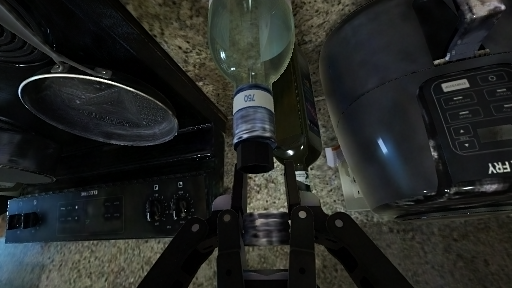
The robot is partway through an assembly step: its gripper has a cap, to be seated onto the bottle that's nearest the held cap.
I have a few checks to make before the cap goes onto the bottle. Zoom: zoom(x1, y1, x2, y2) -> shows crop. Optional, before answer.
zoom(200, 140, 330, 270)
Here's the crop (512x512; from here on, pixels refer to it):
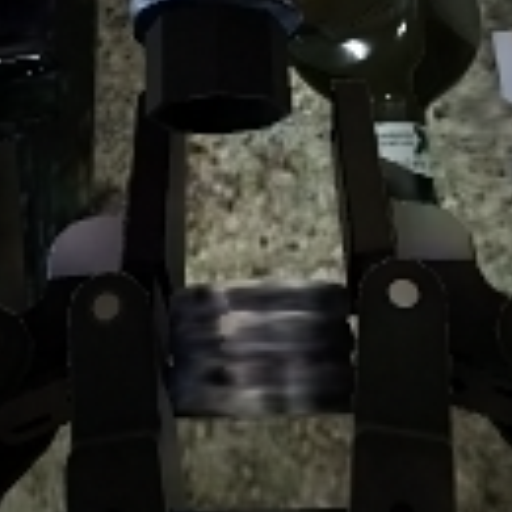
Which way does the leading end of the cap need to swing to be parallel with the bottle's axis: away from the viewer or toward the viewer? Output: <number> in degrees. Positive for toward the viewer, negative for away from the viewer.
3
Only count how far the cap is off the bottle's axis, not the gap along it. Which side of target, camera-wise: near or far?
Far.
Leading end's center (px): [259, 293]
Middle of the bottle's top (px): [218, 115]
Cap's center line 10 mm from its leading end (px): [261, 359]
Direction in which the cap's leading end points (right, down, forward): [-0.02, -0.89, 0.45]
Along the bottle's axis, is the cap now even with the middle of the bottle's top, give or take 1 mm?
No
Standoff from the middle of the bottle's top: 27.2 mm
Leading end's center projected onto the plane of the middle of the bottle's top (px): [251, 131]
